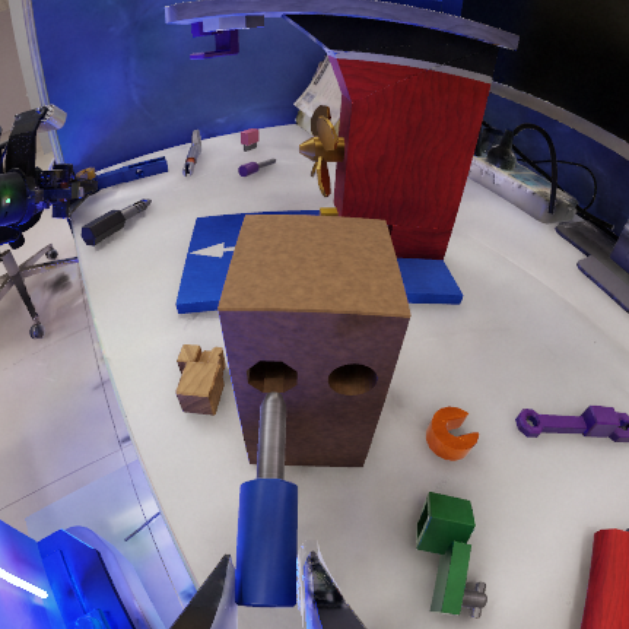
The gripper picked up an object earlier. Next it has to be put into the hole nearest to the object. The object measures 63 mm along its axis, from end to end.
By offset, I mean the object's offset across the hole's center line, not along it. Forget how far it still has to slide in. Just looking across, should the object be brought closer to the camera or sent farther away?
farther away
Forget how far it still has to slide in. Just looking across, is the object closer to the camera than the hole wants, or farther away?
closer
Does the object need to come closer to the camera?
No.
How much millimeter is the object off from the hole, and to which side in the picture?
1.2 mm to the right
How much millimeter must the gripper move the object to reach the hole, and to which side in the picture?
1.2 mm to the left
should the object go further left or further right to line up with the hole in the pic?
further left
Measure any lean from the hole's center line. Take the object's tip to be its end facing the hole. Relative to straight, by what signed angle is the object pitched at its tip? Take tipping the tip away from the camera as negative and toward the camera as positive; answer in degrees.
+7°
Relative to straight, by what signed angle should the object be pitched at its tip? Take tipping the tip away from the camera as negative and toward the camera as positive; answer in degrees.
-7°
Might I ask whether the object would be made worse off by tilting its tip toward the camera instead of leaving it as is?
Yes
